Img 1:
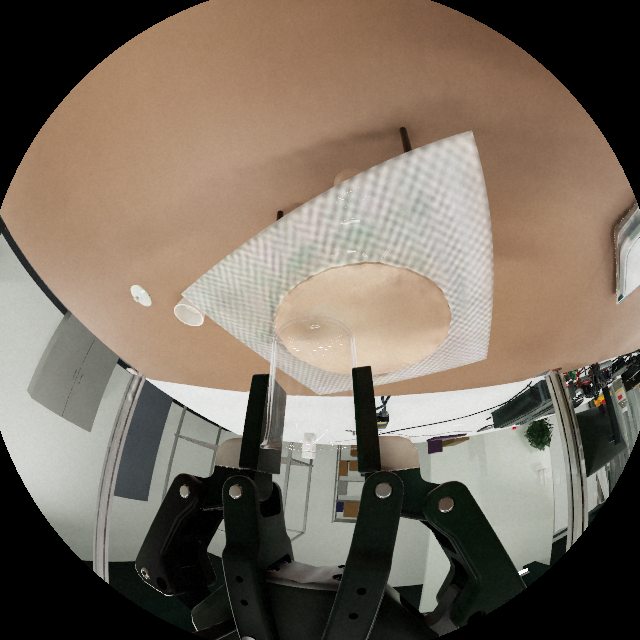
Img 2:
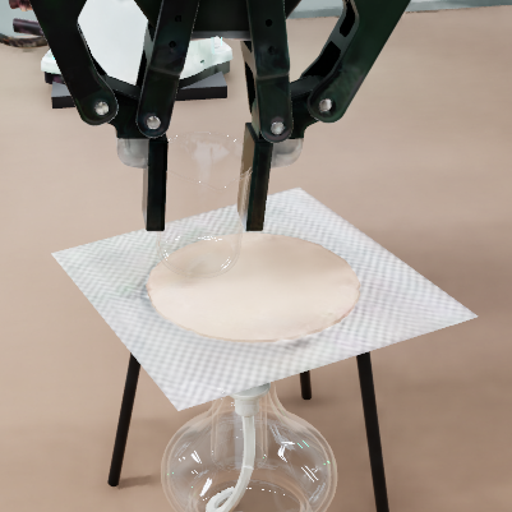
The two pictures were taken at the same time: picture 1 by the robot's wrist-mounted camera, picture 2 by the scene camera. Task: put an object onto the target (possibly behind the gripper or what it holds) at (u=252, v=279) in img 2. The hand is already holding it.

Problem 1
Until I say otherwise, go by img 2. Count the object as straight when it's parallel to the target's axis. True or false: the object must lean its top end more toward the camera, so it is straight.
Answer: False
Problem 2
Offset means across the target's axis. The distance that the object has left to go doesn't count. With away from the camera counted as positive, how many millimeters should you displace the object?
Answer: -10 mm
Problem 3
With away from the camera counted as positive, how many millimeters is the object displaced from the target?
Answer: 10 mm
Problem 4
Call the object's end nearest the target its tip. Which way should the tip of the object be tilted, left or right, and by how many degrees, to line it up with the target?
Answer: Right, 5 degrees
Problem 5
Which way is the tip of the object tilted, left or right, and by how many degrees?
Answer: Left, 5 degrees
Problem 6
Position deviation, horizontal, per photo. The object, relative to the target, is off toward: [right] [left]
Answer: Left
